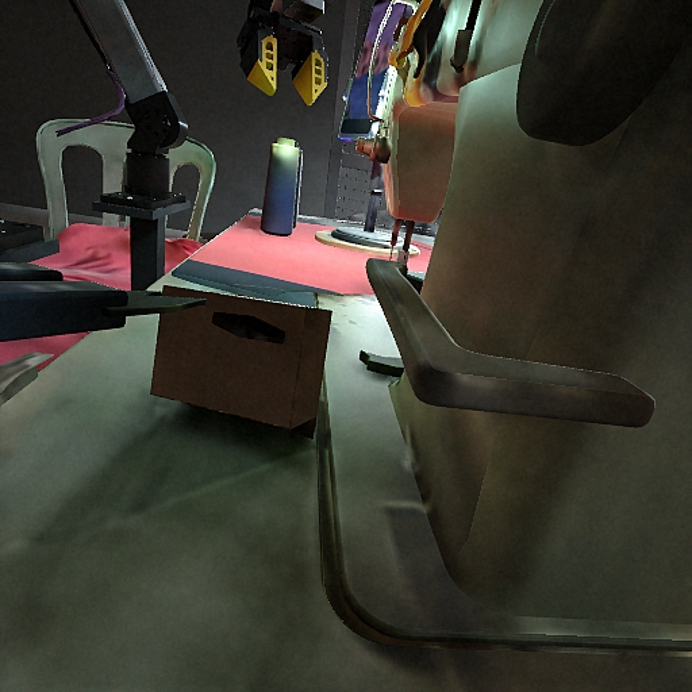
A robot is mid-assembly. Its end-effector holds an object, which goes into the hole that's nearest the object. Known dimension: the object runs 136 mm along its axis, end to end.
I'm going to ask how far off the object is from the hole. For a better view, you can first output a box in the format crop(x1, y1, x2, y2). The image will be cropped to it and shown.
crop(0, 160, 370, 530)
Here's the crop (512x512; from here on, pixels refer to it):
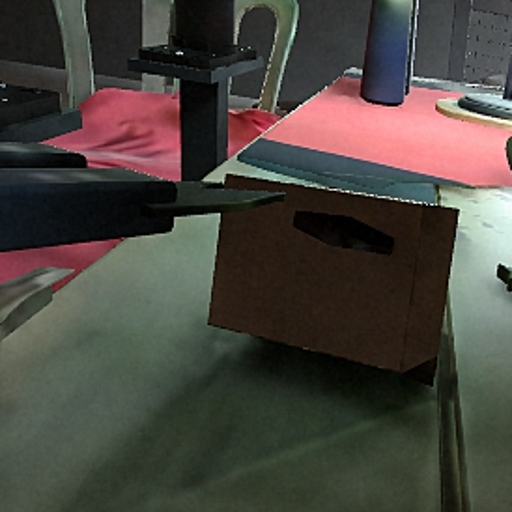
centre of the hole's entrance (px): [342, 231]
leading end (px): [254, 191]
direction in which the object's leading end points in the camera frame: [0.36, -0.14, 0.92]
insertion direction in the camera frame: [0.31, -0.03, 0.95]
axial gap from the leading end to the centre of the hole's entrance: 30 mm
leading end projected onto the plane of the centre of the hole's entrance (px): [338, 200]
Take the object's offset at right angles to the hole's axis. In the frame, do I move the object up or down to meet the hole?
down
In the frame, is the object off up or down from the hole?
up
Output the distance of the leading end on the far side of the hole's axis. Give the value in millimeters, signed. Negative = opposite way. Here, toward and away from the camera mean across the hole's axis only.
1
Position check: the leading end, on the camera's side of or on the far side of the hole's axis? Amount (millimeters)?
1 mm to the far side
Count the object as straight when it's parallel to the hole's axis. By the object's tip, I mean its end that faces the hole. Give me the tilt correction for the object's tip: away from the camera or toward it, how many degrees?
Away from the camera, 3°
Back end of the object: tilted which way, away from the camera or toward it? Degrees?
Away from the camera, 3°
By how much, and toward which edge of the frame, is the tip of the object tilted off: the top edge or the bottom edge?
6° toward the top edge
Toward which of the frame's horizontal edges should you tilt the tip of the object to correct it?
Toward the bottom edge
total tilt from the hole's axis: 7 degrees
